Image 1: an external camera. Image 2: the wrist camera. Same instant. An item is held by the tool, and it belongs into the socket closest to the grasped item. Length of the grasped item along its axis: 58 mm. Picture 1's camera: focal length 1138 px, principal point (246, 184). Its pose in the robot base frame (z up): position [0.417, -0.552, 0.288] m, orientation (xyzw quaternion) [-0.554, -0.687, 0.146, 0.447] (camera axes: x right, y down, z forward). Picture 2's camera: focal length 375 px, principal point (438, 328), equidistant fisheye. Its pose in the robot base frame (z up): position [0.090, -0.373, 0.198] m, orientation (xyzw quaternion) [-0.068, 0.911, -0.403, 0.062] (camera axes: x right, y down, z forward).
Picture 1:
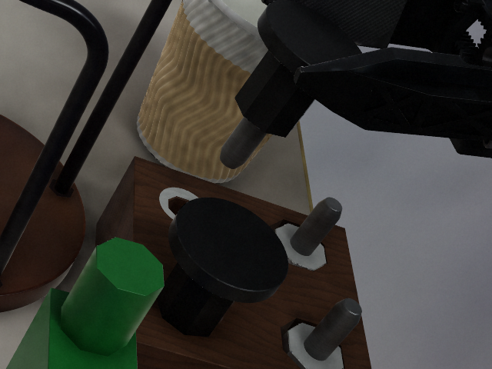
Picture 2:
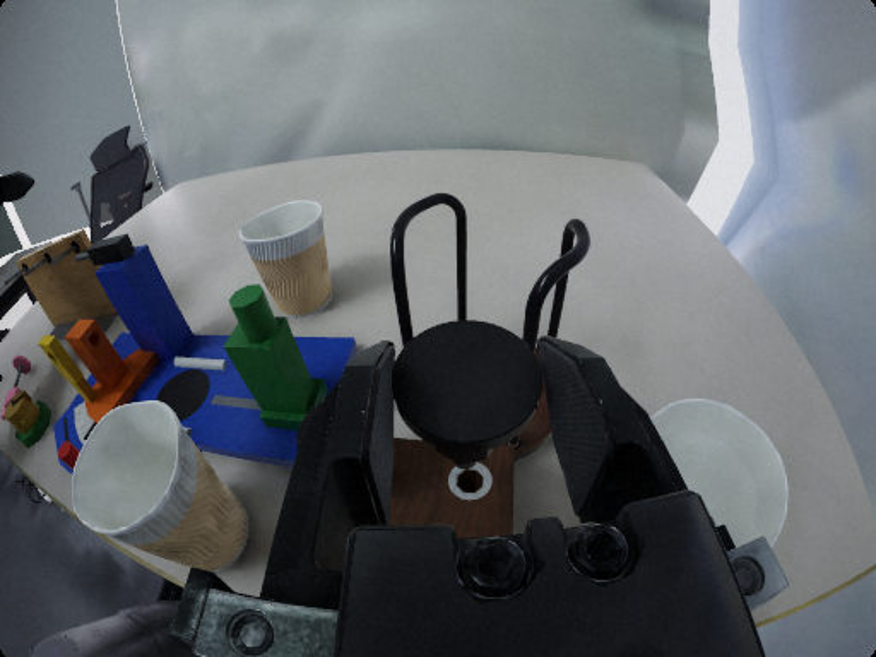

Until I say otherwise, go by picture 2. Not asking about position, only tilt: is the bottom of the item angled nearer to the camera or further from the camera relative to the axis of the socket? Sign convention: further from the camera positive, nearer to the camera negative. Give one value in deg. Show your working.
If it were straight, the item would be seen about 28° from end-on
It's seen about 23° from end-on
Its rear end leans 28 - 23 = 5° nearer to the camera, so its bottom points further from the camera
Answer: 5

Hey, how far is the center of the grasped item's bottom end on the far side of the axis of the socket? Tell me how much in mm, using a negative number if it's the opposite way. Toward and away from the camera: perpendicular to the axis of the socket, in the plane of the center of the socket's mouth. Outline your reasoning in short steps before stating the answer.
Picture 2: bottom at (464, 461), socket at (470, 480)
Picture 1: bottom at (228, 162), socket at (184, 206)
Let g be the gap along the axis, d the offset away from picture 2's camera, and s the offset to the right in picture 2
s ≈ -2.5 mm
In picture 2 it looks 7.5 mm out along the axis: 0.42 g + 0.91 d + 0.02 s = 7.5
In picture 1 it looks 21.7 mm out along the axis: 0.8 g - 0.25 d + 0.54 s = 21.7
Solving: g = 27.4 mm, d = -4.4 mm
Answer: -4.4
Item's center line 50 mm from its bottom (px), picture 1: (305, 57)
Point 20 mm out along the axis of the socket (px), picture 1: (207, 168)
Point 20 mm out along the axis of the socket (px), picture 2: (470, 460)
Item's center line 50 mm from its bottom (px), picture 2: (466, 390)
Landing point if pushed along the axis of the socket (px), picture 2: (464, 488)
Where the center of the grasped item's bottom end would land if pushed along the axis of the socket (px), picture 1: (195, 214)

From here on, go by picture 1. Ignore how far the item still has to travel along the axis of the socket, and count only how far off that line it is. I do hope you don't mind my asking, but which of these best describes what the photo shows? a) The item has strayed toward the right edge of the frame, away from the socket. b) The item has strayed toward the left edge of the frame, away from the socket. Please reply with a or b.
a

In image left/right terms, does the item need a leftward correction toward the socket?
Yes
